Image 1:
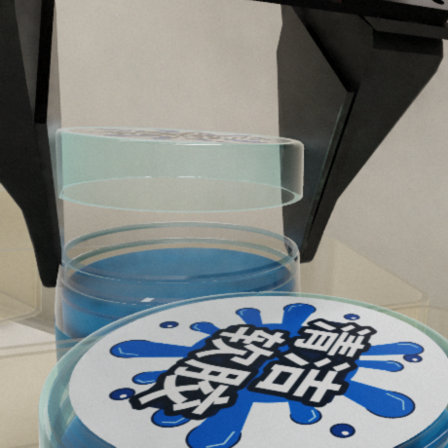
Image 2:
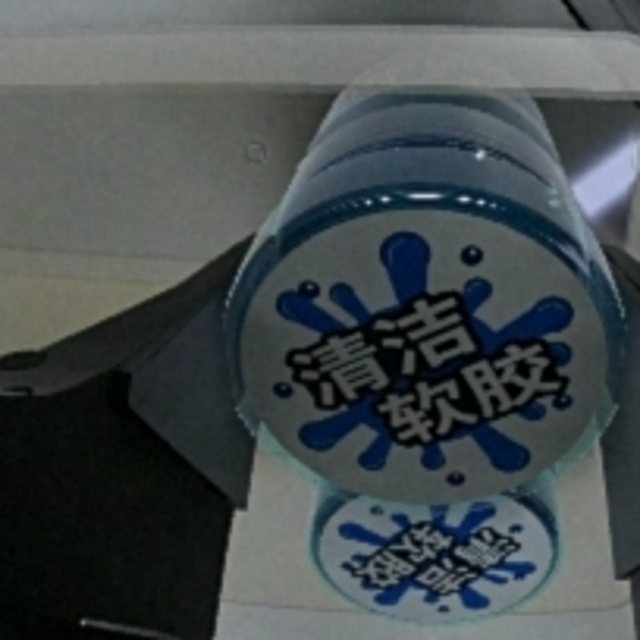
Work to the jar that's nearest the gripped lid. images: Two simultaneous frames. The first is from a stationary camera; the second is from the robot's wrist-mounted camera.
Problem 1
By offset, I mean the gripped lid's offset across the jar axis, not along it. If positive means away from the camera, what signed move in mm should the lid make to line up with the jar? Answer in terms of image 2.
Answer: +3.1 mm
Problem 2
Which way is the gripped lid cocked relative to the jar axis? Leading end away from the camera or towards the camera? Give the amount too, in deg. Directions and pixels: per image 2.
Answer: Away, 1°
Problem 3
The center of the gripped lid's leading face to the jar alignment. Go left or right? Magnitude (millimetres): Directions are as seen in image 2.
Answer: Left, 0.1 mm
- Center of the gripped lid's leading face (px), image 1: (185, 191)
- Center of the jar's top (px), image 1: (186, 243)
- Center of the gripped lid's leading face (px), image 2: (425, 323)
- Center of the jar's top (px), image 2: (426, 295)
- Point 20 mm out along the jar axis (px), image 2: (423, 356)
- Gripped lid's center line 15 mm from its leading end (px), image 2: (423, 375)
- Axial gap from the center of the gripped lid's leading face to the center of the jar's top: 14.5 mm
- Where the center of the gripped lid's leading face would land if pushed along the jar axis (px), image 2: (428, 282)
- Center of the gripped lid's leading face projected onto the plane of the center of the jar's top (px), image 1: (185, 241)
